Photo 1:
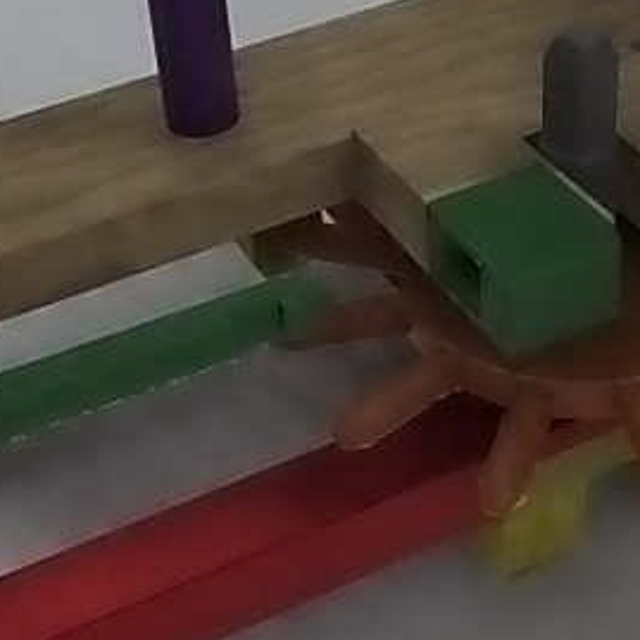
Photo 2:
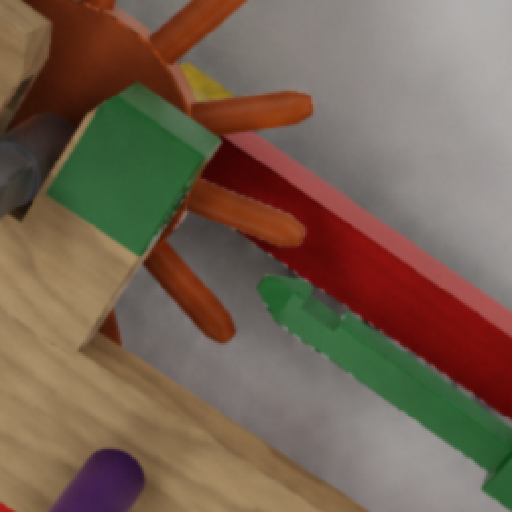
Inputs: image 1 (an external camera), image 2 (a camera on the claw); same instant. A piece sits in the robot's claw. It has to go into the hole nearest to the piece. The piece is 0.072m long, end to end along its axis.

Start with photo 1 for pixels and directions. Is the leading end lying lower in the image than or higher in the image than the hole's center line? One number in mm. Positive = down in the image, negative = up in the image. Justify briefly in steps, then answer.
Leading end at (330, 292), hole at (460, 273)
Gap along the axis ≈ 13.2 mm
Pushed straight in, it lands at (455, 243)
Its miss has a component of 29.5 px up in the image
Scale that way ≈ 10.62 px/mm
Offset = 29.5 / 10.62 = 2.8 mm
Final answer: -2.8
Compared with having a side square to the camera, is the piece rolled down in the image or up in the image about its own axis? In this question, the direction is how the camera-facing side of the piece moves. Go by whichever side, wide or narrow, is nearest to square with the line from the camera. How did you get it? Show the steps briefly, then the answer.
Across its leading end, its midline runs from (328, 281) to (331, 302)
Square to the camera, that would run from (326, 280) to (334, 303)
So it's rolled about 32° down in the image
Final answer: down
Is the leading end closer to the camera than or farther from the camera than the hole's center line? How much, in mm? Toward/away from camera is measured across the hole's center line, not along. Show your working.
Photo 1: leading end at (330, 292), hole at (460, 273)
Photo 2: leading end at (261, 280), hole at (176, 205)
Let g be the gap along the axis, d the offset away from photo 1's camera, and s the offset downward in photo 1
s ≈ -2.8 mm
In photo 1 it looks 11.7 mm out along the axis: 0.92 g + 0.38 d = 11.7
In photo 2 it looks 1.8 mm across the axis (down is positive): 0.46 d - 0.89 s = 1.8
Solving: g = 13.3 mm, d = -1.5 mm
Final answer: 1.5 mm closer
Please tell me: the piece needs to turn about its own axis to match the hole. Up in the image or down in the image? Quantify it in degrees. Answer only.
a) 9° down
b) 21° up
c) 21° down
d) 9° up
a
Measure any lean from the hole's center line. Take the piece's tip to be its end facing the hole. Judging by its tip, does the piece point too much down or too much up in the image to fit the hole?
down
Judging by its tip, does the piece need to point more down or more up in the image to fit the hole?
up
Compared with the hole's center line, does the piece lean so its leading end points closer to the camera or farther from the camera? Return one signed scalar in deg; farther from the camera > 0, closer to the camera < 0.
0
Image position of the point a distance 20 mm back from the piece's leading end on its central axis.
(124, 364)
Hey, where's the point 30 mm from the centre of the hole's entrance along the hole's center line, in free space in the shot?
(169, 387)
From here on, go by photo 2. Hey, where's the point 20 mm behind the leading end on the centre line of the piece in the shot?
(397, 377)
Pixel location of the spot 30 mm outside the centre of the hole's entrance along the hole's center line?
(384, 344)
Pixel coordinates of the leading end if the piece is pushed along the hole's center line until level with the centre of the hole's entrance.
(166, 217)
